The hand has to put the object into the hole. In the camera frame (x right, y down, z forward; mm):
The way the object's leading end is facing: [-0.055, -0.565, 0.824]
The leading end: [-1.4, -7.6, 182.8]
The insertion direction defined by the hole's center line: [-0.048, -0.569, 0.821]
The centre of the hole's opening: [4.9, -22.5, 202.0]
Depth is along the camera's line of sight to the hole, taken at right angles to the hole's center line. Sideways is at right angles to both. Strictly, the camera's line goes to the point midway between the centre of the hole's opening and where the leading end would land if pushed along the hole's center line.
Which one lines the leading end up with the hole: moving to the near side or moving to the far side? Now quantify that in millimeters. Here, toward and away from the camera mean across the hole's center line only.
0.6 mm to the near side
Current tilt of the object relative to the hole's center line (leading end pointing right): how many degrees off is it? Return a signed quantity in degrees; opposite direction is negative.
0
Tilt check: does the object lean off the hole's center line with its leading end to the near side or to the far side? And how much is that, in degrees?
0°
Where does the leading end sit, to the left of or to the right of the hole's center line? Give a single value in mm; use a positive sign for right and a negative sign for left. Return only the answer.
-7.6
